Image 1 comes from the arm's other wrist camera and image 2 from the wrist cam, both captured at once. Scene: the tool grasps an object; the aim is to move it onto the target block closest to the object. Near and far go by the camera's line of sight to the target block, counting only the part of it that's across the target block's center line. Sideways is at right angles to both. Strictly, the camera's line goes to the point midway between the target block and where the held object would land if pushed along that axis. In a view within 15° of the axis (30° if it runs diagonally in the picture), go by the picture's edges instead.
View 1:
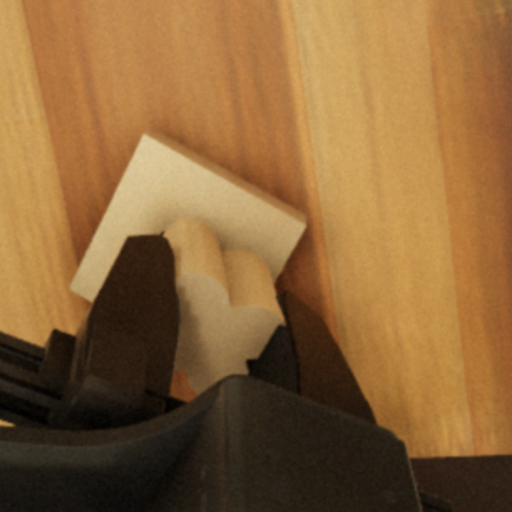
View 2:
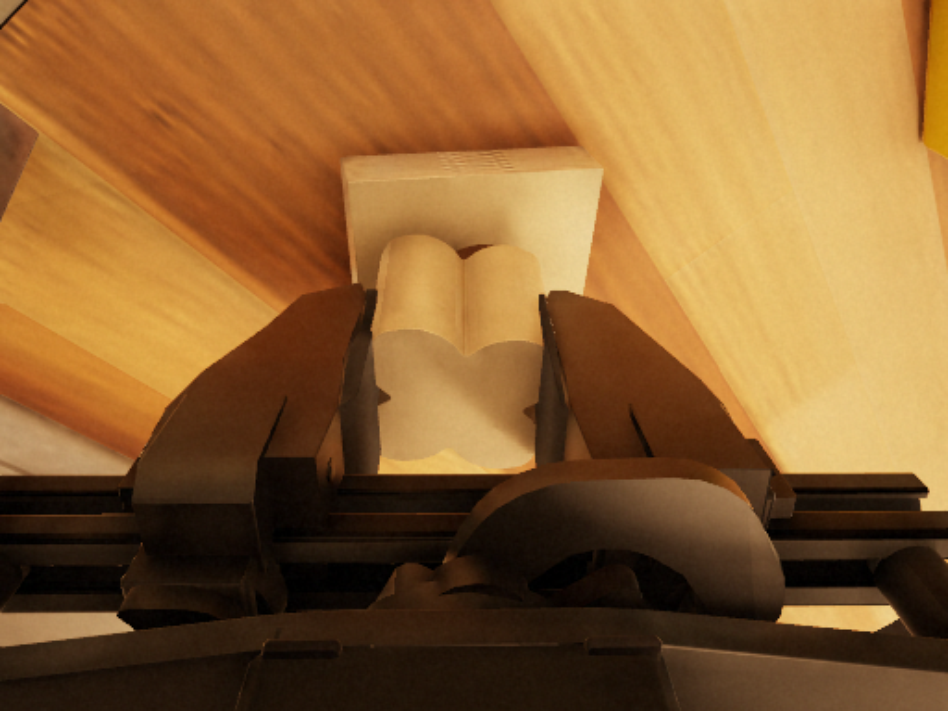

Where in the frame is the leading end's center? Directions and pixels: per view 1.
(199, 280)
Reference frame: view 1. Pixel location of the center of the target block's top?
(183, 259)
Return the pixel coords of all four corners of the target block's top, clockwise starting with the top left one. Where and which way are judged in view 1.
(143, 133), (311, 222), (221, 377), (65, 293)
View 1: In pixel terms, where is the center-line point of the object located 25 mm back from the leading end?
(207, 336)
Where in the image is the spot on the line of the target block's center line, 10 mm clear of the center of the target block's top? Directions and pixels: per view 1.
(176, 272)
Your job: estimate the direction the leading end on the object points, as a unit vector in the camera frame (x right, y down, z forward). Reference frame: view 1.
[-0.03, -0.44, 0.90]
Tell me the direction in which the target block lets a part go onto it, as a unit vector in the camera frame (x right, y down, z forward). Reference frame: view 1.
[0.18, -0.28, 0.94]
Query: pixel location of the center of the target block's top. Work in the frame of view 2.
(477, 285)
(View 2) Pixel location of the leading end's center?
(456, 303)
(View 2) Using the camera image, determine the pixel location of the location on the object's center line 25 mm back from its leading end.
(457, 399)
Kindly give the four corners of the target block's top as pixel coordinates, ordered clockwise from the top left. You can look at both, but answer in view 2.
(347, 183), (607, 159), (572, 360), (365, 394)
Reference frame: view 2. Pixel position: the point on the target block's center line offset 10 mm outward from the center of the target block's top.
(493, 318)
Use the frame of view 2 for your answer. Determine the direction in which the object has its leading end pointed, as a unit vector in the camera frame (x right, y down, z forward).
[-0.03, -0.61, 0.79]
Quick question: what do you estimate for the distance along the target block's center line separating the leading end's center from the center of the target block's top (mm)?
5.3 mm
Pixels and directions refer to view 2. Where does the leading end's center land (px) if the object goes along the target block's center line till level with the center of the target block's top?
(448, 285)
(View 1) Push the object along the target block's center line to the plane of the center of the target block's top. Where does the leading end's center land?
(202, 273)
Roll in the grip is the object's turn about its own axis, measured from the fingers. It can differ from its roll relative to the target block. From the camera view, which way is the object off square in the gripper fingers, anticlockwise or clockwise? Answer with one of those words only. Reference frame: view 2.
clockwise
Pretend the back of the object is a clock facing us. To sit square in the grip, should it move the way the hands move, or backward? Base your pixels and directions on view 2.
It should move backward, 7°.
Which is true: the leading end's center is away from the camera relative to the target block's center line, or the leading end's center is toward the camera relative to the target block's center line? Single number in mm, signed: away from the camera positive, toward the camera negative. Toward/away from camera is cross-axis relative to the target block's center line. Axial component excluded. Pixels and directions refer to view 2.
-2.7
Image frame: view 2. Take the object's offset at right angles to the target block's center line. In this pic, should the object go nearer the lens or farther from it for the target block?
Farther
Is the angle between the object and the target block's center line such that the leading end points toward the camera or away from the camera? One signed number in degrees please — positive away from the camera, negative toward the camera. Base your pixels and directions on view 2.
8
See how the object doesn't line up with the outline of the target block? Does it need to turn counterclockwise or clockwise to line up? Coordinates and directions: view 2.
counterclockwise
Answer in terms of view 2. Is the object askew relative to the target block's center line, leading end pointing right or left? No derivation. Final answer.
right
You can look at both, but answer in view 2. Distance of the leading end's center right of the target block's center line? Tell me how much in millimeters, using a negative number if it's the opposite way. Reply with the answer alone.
-4.7
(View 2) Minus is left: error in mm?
-4.7 mm
